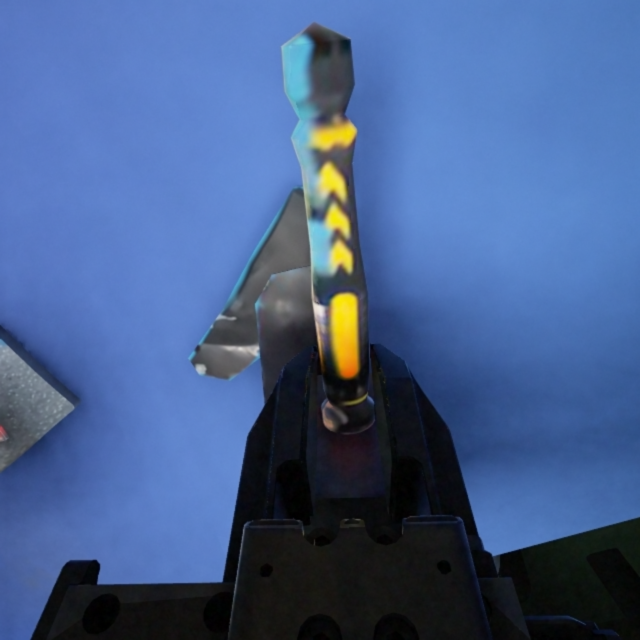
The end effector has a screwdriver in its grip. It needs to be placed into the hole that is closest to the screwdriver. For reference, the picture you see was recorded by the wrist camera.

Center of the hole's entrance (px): (347, 409)
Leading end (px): (348, 419)
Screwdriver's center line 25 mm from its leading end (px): (344, 367)
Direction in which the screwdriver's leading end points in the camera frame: [0.10, 0.81, 0.59]
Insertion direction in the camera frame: [0.08, 0.81, 0.58]
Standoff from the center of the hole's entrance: 6.8 mm
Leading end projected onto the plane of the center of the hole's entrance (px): (349, 431)
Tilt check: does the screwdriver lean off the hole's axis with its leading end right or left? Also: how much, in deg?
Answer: 1° right
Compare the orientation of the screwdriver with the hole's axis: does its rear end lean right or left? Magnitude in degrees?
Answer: 1° left
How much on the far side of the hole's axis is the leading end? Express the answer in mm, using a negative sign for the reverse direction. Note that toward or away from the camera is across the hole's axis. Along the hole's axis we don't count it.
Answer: -10.8
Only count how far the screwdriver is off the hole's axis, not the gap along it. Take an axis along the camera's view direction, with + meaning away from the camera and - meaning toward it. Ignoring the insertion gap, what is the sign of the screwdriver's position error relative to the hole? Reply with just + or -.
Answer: -
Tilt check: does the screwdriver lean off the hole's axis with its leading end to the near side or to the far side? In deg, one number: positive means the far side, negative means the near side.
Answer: 0
